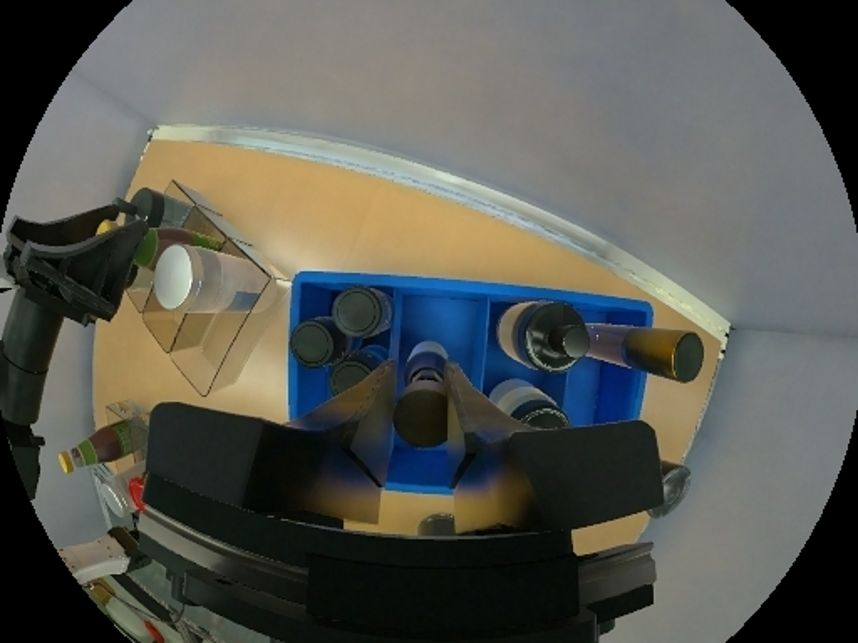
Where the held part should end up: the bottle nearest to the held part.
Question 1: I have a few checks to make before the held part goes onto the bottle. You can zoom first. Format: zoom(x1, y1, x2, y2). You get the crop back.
zoom(350, 320, 520, 490)
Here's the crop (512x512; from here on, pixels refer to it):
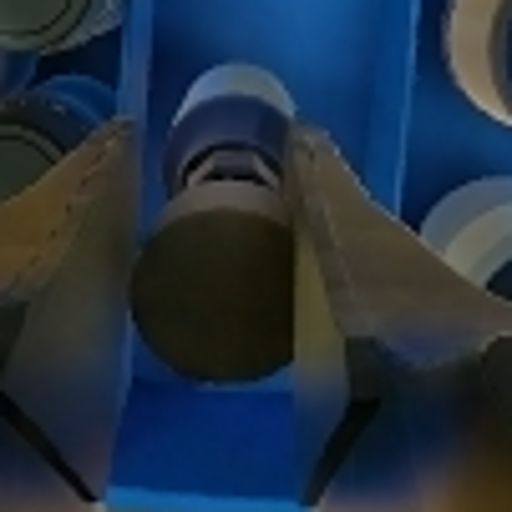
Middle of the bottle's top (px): (232,214)
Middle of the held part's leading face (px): (229,261)
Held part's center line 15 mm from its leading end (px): (226,292)
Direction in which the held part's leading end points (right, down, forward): [0.02, -0.03, 1.00]
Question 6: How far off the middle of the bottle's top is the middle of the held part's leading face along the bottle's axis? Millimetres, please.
Unclear when looking along the axis: roughly 38 to 58 mm. A side view would settle it.
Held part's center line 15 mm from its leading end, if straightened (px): (227,293)
